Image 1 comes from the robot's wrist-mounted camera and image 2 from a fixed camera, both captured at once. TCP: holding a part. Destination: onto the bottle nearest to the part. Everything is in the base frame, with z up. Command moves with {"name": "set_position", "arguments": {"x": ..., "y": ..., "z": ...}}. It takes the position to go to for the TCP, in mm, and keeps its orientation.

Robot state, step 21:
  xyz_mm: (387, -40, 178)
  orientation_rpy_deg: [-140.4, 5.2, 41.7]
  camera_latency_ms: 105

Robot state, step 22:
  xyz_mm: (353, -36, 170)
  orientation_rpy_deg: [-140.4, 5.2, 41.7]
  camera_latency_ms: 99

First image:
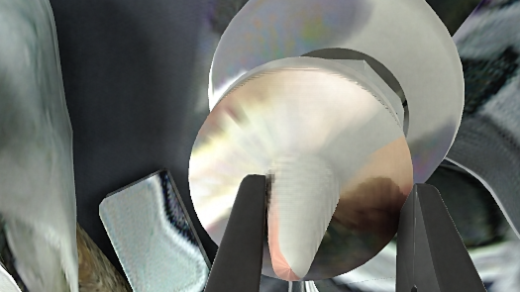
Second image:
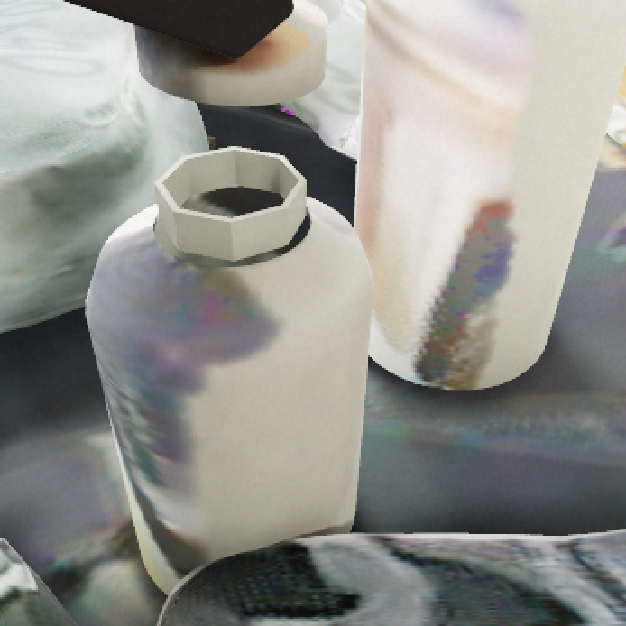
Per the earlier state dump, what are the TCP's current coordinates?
(353, -36, 170)
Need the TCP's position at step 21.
(387, -40, 178)
